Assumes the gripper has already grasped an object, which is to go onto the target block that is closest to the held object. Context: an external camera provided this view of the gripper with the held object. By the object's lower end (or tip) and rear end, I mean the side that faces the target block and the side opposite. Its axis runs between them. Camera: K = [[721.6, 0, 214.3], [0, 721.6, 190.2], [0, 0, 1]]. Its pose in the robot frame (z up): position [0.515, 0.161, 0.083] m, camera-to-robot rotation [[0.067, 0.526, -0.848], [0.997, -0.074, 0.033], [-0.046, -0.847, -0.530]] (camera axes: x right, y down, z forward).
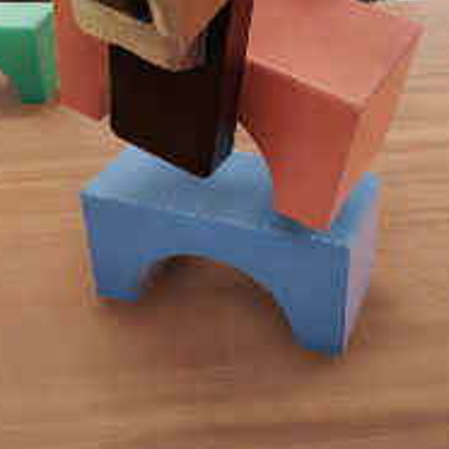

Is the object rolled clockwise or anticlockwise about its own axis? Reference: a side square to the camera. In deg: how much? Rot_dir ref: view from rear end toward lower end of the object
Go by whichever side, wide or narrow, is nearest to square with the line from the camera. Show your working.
Across its lower end, its midline runs from (102, 71) to (354, 189)
Square to the camera, that would run from (74, 107) to (366, 145)
So it's rolled about 26° clockwise
Final answer: 26° clockwise
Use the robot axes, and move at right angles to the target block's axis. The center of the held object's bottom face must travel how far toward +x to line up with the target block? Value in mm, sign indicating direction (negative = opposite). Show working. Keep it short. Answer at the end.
Move to the right ≈ 1.4 mm, along [0.06, 1.00, 0.00]
Move away from the viewer ≈ 2.8 mm, along [-1.00, 0.06, 0.00]
x: 1.4 × 0.06 + 2.8 × -1.0 = -2.7 mm
Final answer: -2.7
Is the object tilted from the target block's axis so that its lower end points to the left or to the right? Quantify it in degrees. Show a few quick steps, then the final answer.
Lower end at (220, 126)
10 mm back along its center line: (225, 87)
If it were straight, that would be at (218, 80)
The difference has a component of 7.0 px to the right
At about 5.14 px/mm, that's 7.0 / 5.14 = 1.4 mm
Its rear end leans asin(1.4 / 10) = 8° that way, so its lower end points to the left
Final answer: 8° left
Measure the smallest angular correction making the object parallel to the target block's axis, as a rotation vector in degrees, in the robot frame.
[7, -14, 0]
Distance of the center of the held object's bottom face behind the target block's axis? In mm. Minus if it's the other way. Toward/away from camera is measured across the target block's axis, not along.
-2.8
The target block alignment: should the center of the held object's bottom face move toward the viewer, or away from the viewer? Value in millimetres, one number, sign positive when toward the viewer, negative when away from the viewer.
-2.8
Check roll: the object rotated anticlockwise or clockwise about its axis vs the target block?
Clockwise
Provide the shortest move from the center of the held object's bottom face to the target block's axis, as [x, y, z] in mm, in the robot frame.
[-2.7, 1.6, 0.0]
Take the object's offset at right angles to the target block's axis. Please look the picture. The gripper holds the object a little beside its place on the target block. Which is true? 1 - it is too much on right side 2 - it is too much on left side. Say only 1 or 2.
2
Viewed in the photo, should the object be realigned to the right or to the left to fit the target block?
Right
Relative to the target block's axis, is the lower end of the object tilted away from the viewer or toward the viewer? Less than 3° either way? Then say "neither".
Away
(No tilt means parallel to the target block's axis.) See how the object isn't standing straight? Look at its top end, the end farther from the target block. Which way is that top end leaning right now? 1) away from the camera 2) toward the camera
2
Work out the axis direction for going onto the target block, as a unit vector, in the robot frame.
[0.00, 0.00, -1.00]
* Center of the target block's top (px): (229, 182)
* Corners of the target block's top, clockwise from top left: (75, 191), (139, 132), (383, 172), (350, 248)
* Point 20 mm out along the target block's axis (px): (226, 98)
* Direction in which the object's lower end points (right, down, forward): [-0.09, 0.70, 0.71]
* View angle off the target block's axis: 59°
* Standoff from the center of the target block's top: 15.1 mm
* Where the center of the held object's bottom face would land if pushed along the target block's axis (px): (223, 189)
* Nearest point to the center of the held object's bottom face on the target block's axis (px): (227, 119)
